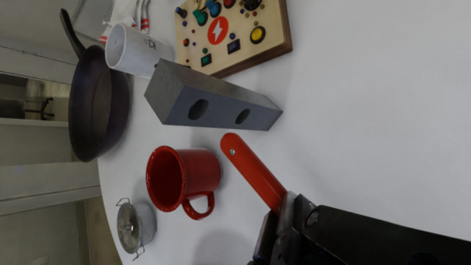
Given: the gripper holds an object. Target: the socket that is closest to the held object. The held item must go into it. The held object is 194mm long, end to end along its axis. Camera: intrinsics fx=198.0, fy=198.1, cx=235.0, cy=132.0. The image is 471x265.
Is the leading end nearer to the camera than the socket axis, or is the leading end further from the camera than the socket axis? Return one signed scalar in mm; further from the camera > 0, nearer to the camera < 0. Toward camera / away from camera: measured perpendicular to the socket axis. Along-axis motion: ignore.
12.4
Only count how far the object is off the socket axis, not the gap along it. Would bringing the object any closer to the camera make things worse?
No
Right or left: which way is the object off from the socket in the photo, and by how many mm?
Right, 2.6 mm
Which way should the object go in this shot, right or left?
It should go left.
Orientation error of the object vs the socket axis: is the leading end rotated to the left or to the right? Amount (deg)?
Left, 1°
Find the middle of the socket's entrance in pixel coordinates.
x=198, y=110
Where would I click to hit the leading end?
x=224, y=136
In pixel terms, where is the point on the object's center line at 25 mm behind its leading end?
x=244, y=158
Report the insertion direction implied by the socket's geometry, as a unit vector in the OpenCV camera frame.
[-0.59, -0.66, 0.46]
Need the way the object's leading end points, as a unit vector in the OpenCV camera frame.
[-0.60, -0.65, 0.47]
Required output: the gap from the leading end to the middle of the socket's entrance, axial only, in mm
26.2 mm
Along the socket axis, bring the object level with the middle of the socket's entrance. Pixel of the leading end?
x=206, y=115
